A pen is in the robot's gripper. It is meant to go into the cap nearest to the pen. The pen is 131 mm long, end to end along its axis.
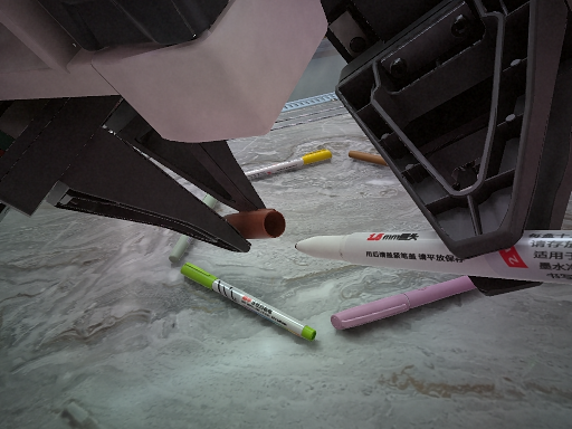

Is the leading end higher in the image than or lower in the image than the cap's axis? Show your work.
Leading end at (295, 246), cap at (274, 224)
Gap along the axis ≈ 7.4 mm
Pushed straight in, it lands at (284, 245)
Its miss has a component of 21.7 px down in the image
Scale that way ≈ 2.55 px/mm
Offset = 21.7 / 2.55 = 8.5 mm
Final answer: Lower
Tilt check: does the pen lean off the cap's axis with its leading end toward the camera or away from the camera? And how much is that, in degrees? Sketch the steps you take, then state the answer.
If it were straight, the pen would be seen about 36° from end-on
It's seen about 37° from end-on
Its rear end leans 37 - 36 = 1° away from the camera, so its leading end points toward the camera
Final answer: 1 deg toward
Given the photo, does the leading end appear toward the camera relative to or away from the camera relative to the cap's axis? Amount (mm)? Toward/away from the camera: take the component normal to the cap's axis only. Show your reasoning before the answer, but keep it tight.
Leading end at (295, 246), cap at (274, 224)
Gap along the axis ≈ 7.4 mm
Pushed straight in, it lands at (284, 245)
Its miss has a component of 10.3 px away from the camera
Scale that way ≈ 2.12 px/mm
Offset = 10.3 / 2.12 = 4.9 mm
Final answer: 4.9 mm away
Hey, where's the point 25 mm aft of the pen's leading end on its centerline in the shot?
(341, 247)
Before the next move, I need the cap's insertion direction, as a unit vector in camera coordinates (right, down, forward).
[-0.56, 0.05, 0.82]
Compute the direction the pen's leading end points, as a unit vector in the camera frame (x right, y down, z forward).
[-0.57, 0.05, 0.82]
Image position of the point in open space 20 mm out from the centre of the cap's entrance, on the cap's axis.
(305, 222)
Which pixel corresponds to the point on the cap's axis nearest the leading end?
(285, 223)
